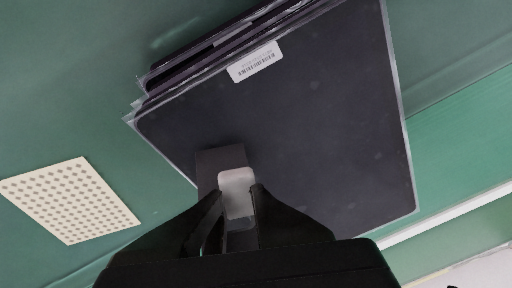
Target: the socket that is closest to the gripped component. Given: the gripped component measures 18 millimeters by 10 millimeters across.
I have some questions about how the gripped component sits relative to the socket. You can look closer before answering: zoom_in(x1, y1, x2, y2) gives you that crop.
zoom_in(180, 160, 290, 270)
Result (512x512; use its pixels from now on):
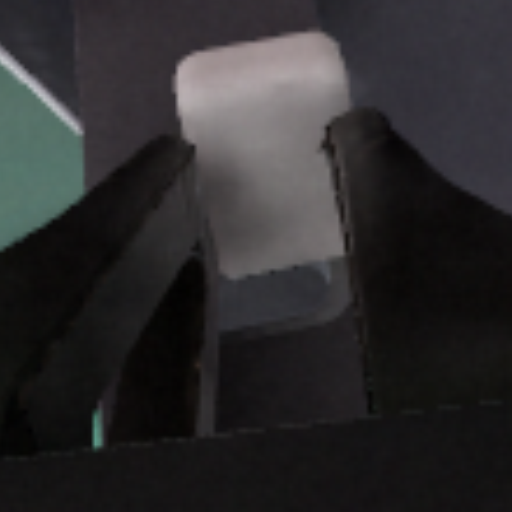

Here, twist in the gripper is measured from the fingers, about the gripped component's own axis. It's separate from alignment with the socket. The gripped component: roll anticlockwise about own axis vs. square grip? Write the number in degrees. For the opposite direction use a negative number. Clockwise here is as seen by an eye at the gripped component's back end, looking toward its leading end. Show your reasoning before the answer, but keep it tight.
Across its leading end, its midline runs from x=214, y=264 to x=362, y=234
Square in the fingers, that would run from x=214, y=258 to x=363, y=240
So it's rolled about 7° anticlockwise
=> 7

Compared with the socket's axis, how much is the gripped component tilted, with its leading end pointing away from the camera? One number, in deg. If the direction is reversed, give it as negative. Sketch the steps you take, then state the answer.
If it were straight, the gripped component would be seen about 33° from end-on
It's seen about 52° from end-on
Its back end leans 52 - 33 = 19° further from the camera, so its leading end points nearer to the camera
=> -19

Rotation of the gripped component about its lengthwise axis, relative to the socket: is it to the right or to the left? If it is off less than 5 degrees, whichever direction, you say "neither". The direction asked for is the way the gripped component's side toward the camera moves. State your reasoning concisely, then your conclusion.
Across its leading end, its midline runs from x=214, y=264 to x=362, y=234
Matched to the socket, that would run from x=214, y=263 to x=362, y=235
So it's rolled about 1° to the right
=> neither

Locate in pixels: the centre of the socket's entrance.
x=232, y=274

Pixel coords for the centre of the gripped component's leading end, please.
x=288, y=249

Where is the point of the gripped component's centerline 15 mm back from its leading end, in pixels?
x=270, y=140

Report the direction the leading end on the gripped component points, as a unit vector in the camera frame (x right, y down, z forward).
[0.11, 0.90, 0.43]

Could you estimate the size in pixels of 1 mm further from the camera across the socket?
7.5

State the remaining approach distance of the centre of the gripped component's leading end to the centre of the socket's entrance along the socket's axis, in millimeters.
2.3 mm

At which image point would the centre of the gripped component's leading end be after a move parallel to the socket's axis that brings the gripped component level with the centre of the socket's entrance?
x=290, y=260

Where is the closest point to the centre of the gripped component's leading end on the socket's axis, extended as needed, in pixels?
x=229, y=263

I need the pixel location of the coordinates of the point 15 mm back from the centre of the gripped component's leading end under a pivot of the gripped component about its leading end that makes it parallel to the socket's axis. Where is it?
x=272, y=171

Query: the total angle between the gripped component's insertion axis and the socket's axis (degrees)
18 degrees
